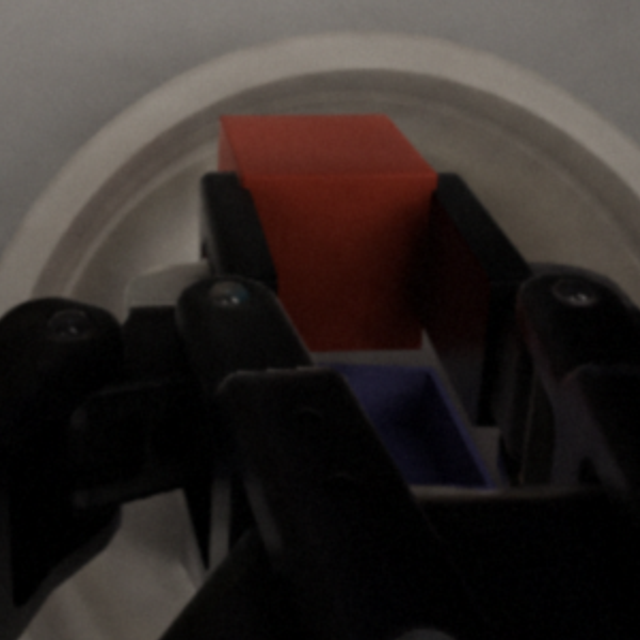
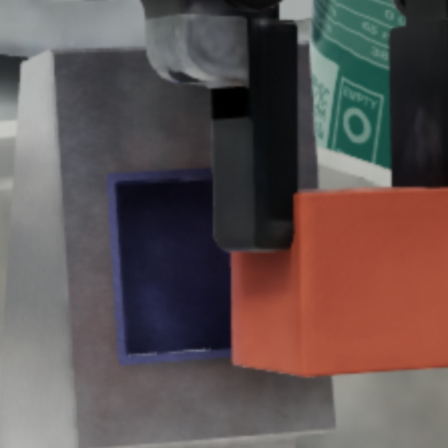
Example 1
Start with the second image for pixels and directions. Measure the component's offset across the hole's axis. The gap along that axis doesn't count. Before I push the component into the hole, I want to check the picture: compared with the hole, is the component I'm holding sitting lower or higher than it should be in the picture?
lower
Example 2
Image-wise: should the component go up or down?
Up
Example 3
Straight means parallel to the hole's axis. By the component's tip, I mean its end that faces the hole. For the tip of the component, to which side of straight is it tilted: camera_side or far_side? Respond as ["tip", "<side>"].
["tip", "camera_side"]
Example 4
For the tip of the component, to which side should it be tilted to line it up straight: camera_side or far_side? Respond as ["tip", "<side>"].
["tip", "far_side"]
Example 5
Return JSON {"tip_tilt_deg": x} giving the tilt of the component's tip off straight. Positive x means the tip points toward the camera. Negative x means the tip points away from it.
{"tip_tilt_deg": 4}
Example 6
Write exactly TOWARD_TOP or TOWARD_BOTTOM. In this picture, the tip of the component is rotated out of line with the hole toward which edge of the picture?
TOWARD_TOP
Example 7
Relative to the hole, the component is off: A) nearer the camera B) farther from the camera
B
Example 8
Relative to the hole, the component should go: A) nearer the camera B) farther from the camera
A
